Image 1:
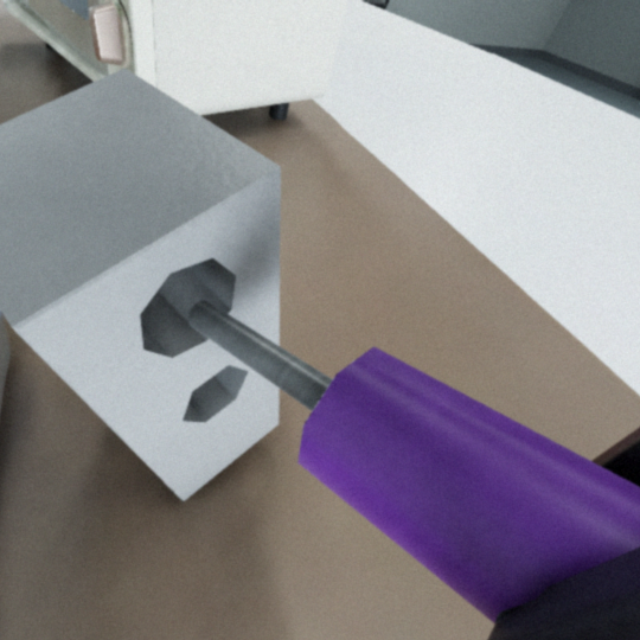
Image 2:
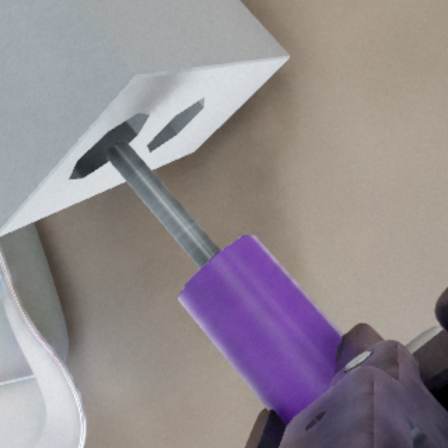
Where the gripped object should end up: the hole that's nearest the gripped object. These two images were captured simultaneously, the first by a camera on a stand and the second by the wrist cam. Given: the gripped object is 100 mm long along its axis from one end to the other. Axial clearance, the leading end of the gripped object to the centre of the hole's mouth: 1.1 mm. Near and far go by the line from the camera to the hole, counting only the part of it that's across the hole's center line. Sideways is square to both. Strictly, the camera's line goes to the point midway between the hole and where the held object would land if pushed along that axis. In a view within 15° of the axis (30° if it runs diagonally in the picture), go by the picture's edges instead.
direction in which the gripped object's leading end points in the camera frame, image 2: [-0.63, -0.72, 0.29]
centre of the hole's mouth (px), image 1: [190, 311]
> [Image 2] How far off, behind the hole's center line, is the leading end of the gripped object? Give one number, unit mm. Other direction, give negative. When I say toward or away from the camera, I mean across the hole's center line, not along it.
0
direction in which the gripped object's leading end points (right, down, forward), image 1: [-0.67, -0.50, 0.55]
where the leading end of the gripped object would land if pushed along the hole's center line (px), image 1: [194, 309]
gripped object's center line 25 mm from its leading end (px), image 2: [183, 228]
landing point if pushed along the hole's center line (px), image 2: [112, 144]
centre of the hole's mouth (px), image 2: [109, 147]
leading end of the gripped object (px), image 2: [115, 148]
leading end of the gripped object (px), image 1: [197, 312]
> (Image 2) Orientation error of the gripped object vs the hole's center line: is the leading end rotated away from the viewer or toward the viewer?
away
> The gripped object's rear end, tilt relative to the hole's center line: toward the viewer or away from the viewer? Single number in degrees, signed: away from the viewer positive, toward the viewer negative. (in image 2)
-12
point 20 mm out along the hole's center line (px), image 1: [253, 375]
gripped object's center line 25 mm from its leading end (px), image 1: [289, 373]
